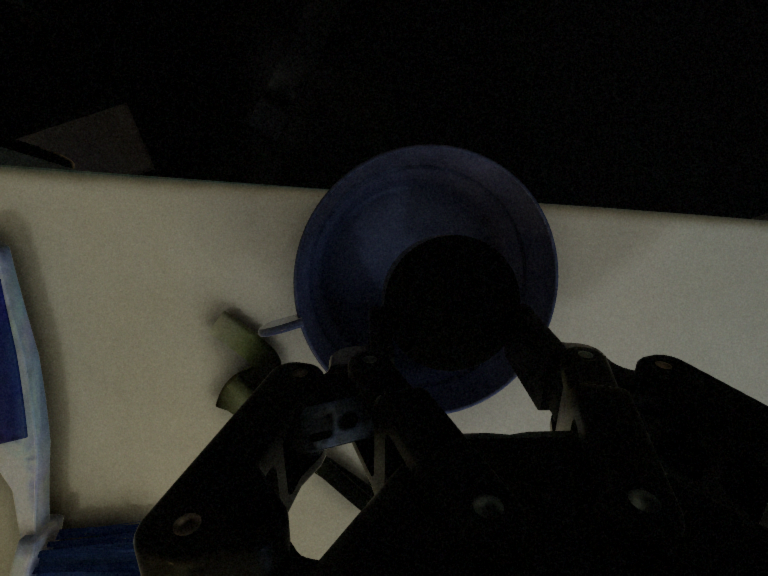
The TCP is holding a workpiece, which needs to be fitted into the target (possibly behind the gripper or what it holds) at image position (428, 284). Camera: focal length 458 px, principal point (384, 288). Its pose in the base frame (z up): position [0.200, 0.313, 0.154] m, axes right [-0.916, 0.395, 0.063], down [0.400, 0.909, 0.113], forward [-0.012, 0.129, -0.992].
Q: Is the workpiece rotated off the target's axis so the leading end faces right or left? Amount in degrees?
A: Left, 1°

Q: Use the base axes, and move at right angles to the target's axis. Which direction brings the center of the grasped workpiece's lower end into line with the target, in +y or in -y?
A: -y

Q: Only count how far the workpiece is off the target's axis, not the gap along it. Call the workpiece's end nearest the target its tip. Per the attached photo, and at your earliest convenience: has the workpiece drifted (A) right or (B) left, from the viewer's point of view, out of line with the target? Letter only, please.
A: A

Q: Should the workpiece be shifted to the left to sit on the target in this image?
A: Yes

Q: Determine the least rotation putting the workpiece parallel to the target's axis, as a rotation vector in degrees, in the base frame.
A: [1, 0, 0]

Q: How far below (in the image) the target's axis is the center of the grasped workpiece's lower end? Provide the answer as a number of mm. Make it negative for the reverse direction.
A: 4.9

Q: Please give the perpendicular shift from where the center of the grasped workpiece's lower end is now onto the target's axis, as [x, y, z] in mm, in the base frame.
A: [3.2, -6.7, 0.0]

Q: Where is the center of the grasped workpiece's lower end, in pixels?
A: (444, 298)

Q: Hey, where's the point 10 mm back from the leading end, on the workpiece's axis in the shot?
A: (450, 302)

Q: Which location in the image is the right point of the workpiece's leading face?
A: (506, 297)

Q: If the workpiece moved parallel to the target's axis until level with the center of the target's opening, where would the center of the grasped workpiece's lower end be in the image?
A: (442, 296)

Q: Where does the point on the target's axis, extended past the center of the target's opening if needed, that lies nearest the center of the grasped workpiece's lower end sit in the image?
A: (430, 286)
